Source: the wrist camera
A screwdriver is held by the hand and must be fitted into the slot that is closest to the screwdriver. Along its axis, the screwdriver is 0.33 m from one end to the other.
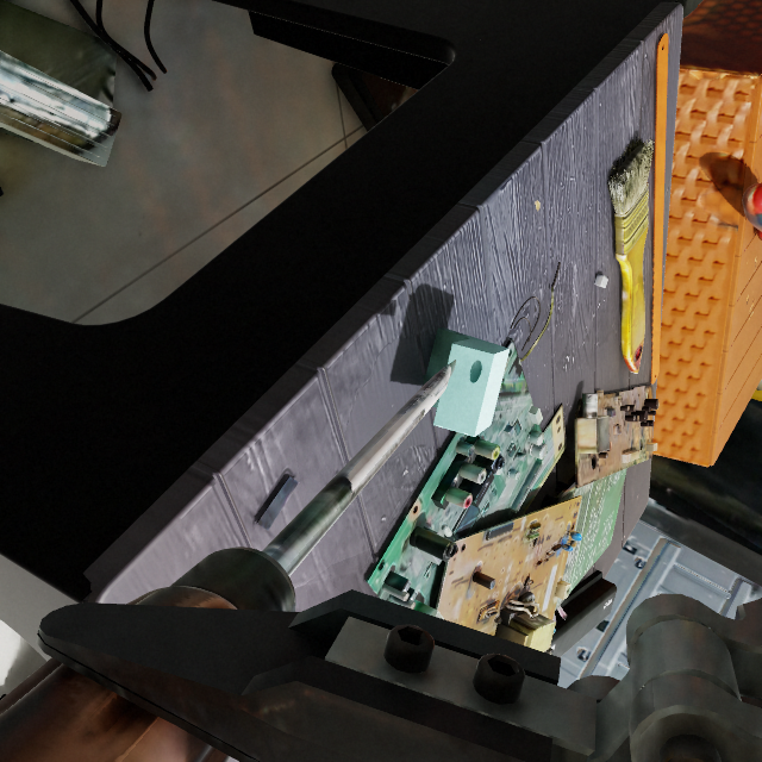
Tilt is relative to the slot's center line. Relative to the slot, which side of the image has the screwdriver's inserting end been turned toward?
Left

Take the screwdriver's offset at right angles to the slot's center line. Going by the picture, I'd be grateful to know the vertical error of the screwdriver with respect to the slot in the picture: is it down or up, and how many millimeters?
Up, 3 mm

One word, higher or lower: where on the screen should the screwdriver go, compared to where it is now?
lower

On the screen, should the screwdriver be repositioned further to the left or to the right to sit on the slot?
It should be repositioned further to the right.

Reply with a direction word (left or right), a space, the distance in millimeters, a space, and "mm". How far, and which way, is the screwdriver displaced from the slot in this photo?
left 7 mm

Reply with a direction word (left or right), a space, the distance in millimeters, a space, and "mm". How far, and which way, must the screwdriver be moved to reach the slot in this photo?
right 7 mm

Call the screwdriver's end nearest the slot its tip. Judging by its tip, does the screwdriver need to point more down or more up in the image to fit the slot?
down

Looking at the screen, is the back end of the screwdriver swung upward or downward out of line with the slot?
downward
